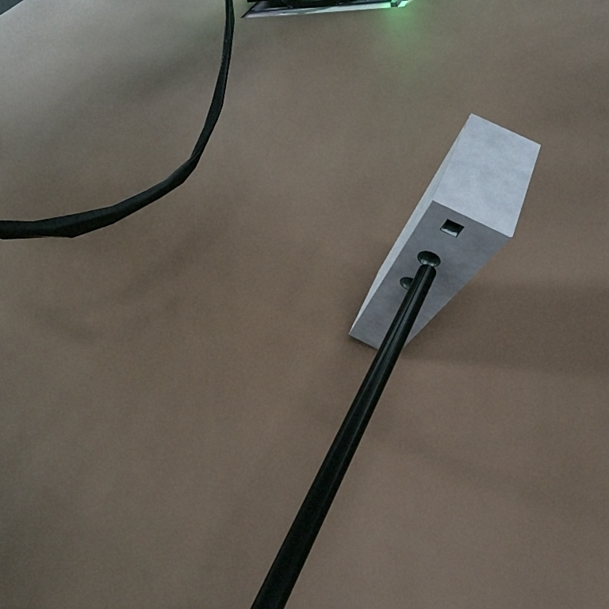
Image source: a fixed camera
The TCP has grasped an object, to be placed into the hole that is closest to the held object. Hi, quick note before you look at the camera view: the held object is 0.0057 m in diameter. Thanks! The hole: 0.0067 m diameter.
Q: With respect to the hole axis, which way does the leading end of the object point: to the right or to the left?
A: right
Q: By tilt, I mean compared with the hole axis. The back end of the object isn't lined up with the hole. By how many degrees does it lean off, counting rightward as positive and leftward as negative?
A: -2°
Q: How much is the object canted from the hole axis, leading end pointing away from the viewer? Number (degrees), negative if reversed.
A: 8
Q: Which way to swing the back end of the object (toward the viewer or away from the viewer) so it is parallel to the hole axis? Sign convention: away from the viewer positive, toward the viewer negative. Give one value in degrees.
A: 8
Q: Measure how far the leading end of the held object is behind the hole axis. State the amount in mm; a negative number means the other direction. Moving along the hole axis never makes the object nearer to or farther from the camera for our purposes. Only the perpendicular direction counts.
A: 3.4
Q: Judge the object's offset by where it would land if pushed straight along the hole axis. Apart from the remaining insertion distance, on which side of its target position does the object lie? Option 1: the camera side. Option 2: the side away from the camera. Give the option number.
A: 2
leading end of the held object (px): [427, 271]
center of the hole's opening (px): [428, 259]
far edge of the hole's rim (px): [426, 265]
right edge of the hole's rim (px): [439, 262]
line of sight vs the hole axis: 51°
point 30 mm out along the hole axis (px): [396, 335]
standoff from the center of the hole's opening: 2.0 mm
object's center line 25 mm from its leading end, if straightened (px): [401, 334]
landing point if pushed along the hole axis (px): [429, 266]
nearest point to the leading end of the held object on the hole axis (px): [426, 263]
